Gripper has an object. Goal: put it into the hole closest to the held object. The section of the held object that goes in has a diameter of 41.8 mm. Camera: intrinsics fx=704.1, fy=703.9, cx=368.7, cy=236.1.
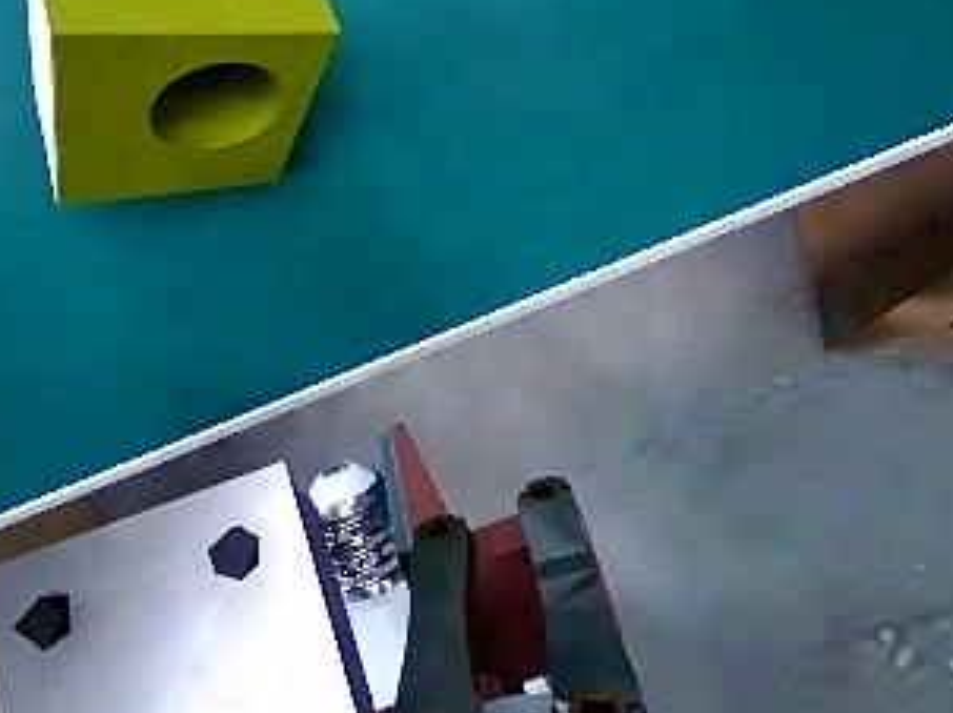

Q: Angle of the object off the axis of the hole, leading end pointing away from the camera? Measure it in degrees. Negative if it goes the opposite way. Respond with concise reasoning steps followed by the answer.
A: If it were straight, the object would be seen about 84° from end-on
It's seen about 106° from end-on
Its back end leans 106 - 84 = 22° away from the camera, so its leading end points toward the camera
So: -22
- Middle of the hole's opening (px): (219, 109)
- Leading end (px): (334, 469)
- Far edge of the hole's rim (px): (230, 145)
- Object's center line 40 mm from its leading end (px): (387, 621)
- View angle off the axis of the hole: 54 degrees
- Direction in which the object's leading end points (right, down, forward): [-0.33, -0.94, 0.01]
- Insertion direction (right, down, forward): [-0.33, -0.86, 0.39]
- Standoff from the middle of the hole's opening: 115.9 mm
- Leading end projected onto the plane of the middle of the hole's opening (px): (218, 104)
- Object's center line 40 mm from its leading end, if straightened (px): (389, 643)
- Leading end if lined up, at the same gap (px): (334, 471)
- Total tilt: 22 degrees
